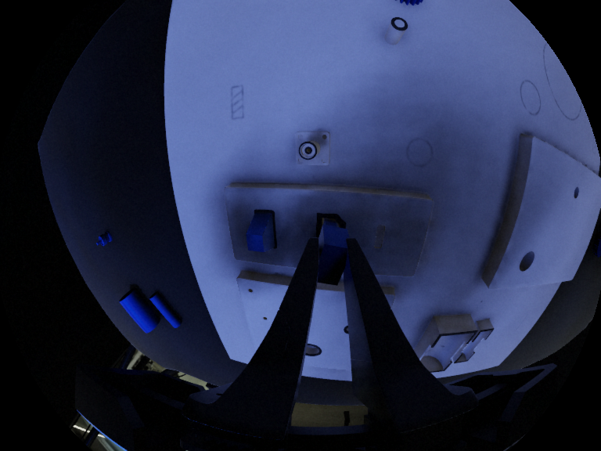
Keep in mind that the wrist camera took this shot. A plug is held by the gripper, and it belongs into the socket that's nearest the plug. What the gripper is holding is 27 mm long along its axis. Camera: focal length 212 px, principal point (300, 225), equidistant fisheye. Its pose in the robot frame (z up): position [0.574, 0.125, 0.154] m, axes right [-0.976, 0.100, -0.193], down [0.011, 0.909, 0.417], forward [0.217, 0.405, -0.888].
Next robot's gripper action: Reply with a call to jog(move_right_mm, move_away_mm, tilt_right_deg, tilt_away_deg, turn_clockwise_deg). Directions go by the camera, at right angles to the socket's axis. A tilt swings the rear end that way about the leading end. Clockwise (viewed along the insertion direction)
jog(1.1, 1.5, -8, -3, 0)

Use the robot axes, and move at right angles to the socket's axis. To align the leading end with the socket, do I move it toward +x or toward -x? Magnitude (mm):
-x, 0.8 mm

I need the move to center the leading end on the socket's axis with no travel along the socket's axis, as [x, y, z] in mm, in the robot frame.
[-0.8, 1.7, 0.0]

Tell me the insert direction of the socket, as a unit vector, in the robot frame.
[0.00, 0.00, -1.00]

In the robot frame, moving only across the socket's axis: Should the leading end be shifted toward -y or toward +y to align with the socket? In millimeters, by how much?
+y, 1.7 mm
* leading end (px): (327, 233)
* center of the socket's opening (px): (329, 234)
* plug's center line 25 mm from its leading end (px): (331, 263)
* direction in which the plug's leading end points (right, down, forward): [0.05, -0.49, 0.87]
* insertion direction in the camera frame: [0.19, -0.42, 0.89]
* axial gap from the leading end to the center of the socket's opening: 2.7 mm
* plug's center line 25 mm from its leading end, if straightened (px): (323, 260)
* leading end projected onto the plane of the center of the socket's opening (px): (328, 231)
